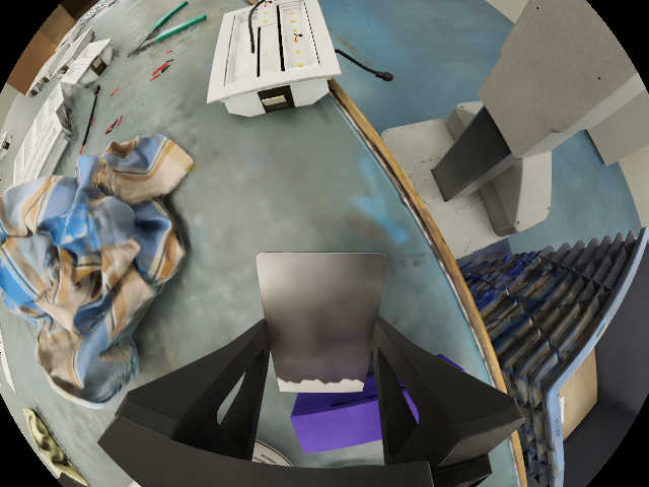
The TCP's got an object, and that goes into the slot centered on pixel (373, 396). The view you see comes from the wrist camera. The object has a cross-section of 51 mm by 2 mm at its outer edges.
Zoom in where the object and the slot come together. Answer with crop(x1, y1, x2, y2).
crop(190, 190, 450, 450)
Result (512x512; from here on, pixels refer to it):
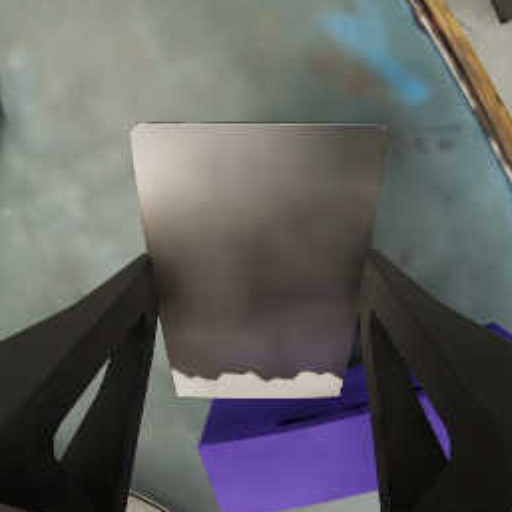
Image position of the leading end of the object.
(258, 396)
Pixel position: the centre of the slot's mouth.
(360, 405)
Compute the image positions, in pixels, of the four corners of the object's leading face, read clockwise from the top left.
(177, 391), (338, 391), (339, 396), (177, 396)
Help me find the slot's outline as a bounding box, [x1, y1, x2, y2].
[276, 378, 443, 427]
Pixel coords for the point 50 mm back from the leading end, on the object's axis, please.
(258, 287)
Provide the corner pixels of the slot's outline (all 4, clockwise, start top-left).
(276, 421), (440, 378), (443, 382), (276, 427)
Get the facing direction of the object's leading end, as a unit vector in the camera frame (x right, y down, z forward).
[-0.01, 0.92, 0.40]
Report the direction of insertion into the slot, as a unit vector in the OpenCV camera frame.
[0.24, 0.96, -0.14]
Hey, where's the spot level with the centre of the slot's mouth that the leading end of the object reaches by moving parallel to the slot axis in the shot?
(265, 422)
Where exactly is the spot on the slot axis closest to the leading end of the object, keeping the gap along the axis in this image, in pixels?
(354, 378)
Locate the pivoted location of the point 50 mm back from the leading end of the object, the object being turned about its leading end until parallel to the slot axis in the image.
(217, 246)
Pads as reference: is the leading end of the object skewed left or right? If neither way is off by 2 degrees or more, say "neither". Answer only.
neither
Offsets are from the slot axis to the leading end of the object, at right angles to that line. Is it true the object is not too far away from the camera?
No
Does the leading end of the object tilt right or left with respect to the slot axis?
Left
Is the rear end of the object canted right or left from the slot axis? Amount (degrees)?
Right, 11 degrees
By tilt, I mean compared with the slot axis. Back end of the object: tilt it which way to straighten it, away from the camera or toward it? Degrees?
Away from the camera, 33°
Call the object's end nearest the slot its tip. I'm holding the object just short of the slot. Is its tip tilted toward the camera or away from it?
Away from the camera.
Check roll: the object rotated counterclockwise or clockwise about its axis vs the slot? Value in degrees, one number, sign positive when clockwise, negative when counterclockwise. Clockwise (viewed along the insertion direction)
1
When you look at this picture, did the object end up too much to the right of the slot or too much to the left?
left
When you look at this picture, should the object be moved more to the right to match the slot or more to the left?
right
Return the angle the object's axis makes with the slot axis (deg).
35 degrees
